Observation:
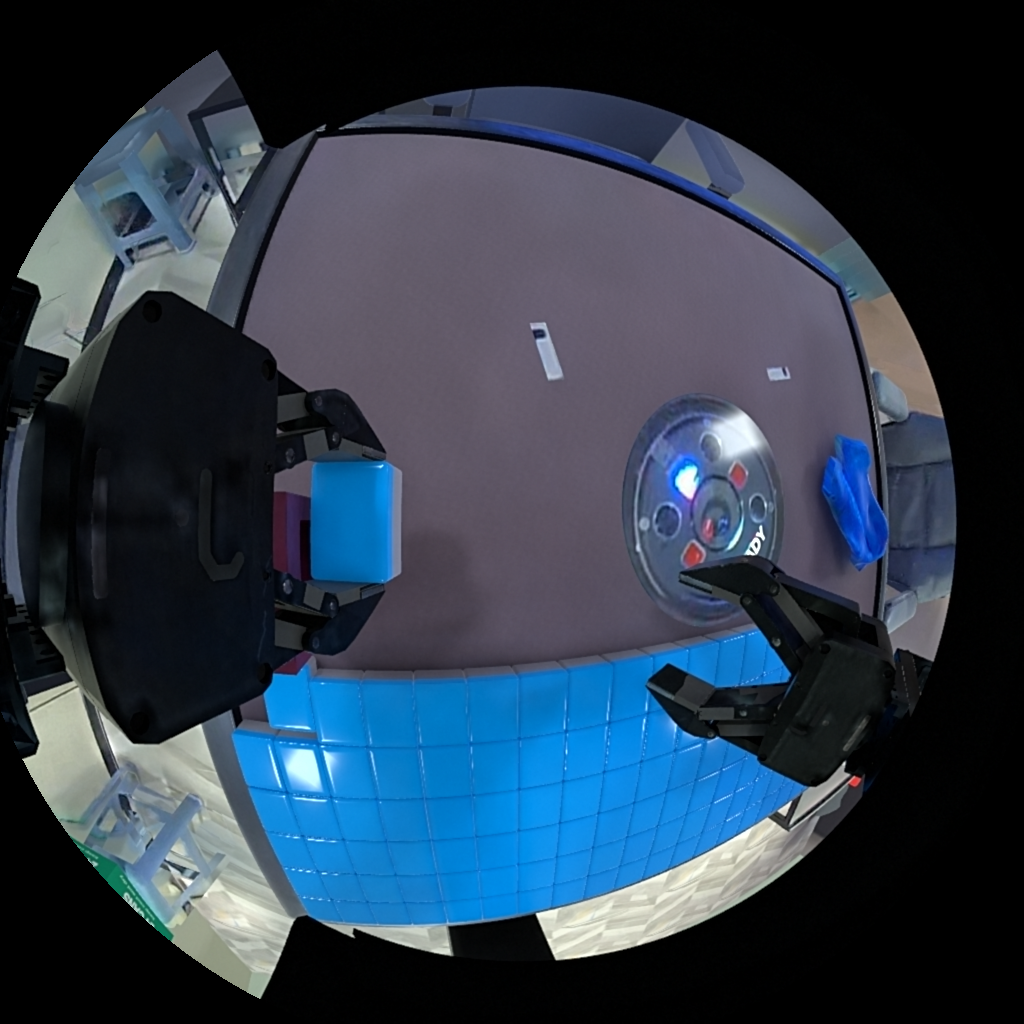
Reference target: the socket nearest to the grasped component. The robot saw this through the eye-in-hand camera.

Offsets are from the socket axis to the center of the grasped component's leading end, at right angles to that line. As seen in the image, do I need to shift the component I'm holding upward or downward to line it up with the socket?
downward
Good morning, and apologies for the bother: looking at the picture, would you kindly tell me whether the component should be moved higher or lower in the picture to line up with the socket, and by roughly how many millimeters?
Lower, by 26.0 mm
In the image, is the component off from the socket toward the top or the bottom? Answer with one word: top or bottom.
top
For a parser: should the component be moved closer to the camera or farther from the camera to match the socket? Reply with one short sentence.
It should be moved farther from the camera.
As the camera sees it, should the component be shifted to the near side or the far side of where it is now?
the far side
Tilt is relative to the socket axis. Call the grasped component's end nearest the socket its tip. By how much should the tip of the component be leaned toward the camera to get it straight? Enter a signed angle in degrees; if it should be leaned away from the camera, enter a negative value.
10°
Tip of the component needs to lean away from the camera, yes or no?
No
